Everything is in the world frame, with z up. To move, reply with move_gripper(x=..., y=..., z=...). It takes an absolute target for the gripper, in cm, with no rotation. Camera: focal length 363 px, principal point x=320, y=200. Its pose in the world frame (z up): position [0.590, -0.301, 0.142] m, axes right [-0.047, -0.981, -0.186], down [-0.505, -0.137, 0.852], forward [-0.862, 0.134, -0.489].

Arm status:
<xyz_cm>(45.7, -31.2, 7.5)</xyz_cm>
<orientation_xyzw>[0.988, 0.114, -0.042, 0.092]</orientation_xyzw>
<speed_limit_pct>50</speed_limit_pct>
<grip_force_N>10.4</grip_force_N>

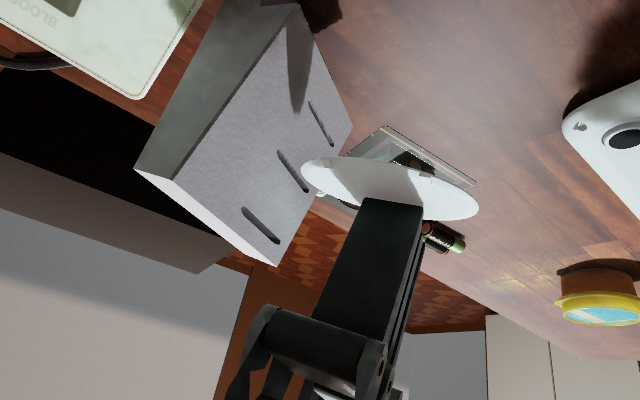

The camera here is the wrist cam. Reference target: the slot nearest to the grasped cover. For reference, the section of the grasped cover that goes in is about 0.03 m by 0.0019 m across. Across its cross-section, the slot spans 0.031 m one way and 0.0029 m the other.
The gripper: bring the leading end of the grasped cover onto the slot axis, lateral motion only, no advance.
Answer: move_gripper(x=45.5, y=-31.3, z=7.4)
